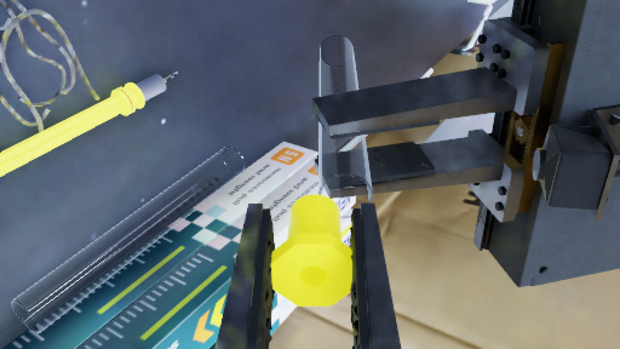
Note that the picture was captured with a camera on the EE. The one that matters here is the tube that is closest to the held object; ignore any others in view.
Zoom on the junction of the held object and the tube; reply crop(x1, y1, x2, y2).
crop(150, 100, 370, 320)
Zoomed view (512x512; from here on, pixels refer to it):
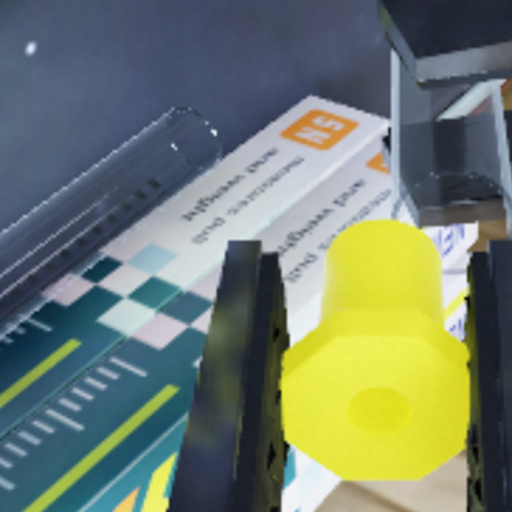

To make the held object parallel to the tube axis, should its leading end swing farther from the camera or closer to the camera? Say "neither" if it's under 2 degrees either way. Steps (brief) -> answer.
Leading end at (383, 264)
20 mm back along its center line: (380, 364)
If it were straight, that would be at (381, 361)
The difference has a component of 2.9 px farther from the camera
At about 6.26 px/mm, that's 2.9 / 6.26 = 0.5 mm
Its rear end leans asin(0.5 / 20) = 1° that way, so its leading end points closer to the camera
Answer: neither

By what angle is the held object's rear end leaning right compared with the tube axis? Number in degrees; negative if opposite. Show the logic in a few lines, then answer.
Leading end at (383, 264)
20 mm back along its center line: (380, 364)
If it were straight, that would be at (381, 361)
The difference has a component of 1.2 px left
At about 8.09 px/mm, that's 1.2 / 8.09 = 0.1 mm
Its rear end leans asin(0.1 / 20) = 0° that way
Answer: 0

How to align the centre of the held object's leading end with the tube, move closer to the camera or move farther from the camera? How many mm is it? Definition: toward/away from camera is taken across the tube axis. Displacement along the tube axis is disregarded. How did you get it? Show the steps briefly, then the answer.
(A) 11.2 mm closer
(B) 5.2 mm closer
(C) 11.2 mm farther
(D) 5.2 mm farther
Leading end at (383, 264), tube at (454, 224)
Gap along the axis ≈ 16.7 mm
Pushed straight in, it lands at (384, 197)
Its miss has a component of 29.2 px closer to the camera
Scale that way ≈ 5.65 px/mm
Offset = 29.2 / 5.65 = 5.2 mm
Answer: D

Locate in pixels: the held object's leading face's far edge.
(385, 310)

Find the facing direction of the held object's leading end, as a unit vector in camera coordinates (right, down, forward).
[0.02, -0.55, 0.83]

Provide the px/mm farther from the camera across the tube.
5.6

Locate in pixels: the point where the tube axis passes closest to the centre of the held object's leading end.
(458, 293)

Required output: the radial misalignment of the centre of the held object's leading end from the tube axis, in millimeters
11.4
